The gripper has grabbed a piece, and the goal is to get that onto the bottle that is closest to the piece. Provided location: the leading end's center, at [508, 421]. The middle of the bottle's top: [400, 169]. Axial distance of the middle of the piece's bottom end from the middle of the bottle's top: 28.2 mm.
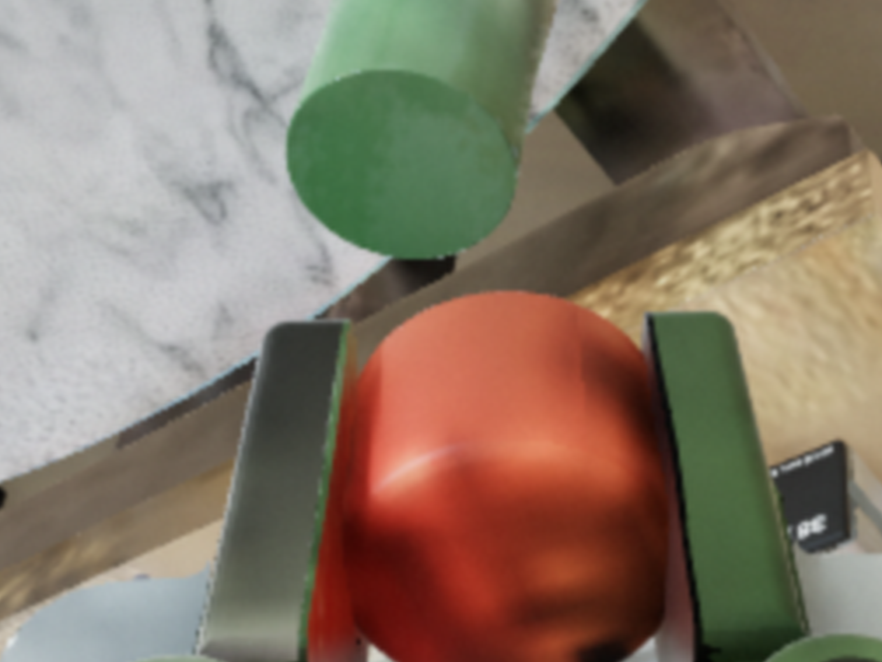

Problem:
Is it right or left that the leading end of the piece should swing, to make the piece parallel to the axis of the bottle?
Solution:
Right
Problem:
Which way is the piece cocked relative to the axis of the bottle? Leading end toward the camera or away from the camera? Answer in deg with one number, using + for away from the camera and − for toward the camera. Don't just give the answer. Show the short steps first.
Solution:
Leading end at [508, 421]
10 mm back along its center line: [511, 504]
If it were straight, that would be at [494, 516]
The difference has a component of 13.2 px toward the camera
At about 8.89 px/mm, that's 13.2 / 8.89 = 1.5 mm
Its tail end leans asin(1.5 / 10) = 9° that way, so its leading end points away from the camera
=> +9
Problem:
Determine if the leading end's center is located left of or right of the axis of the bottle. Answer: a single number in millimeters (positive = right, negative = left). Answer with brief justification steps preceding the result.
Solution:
Leading end at [508, 421], bottle at [400, 169]
Gap along the axis ≈ 28.2 mm
Pushed straight on, it lands at [542, 202]
Its miss has a component of 146.0 px right
Scale that way ≈ 11.04 px/mm
Offset = 146.0 / 11.04 = 13.2 mm
=> +13.2
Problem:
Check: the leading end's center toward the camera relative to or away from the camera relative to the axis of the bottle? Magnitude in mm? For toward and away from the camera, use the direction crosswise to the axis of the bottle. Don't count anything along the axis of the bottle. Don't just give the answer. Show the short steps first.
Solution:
Leading end at [508, 421], bottle at [400, 169]
Gap along the axis ≈ 28.2 mm
Pushed straight on, it lands at [542, 202]
Its miss has a component of 1.3 px away from the camera
Scale that way ≈ 8.78 px/mm
Offset = 1.3 / 8.78 = 0.1 mm
=> Away, 0.1 mm
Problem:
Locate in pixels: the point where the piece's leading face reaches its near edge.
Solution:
[538, 291]
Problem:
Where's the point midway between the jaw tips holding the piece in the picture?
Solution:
[506, 414]
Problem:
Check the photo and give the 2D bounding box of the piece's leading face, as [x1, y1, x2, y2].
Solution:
[352, 290, 664, 537]
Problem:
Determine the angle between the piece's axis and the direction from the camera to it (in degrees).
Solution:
38°
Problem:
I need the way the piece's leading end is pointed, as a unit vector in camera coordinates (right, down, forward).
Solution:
[-0.05, -0.62, 0.78]
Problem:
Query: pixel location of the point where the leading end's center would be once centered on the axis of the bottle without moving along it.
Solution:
[343, 385]
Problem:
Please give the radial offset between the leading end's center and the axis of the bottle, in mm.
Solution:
13.2 mm
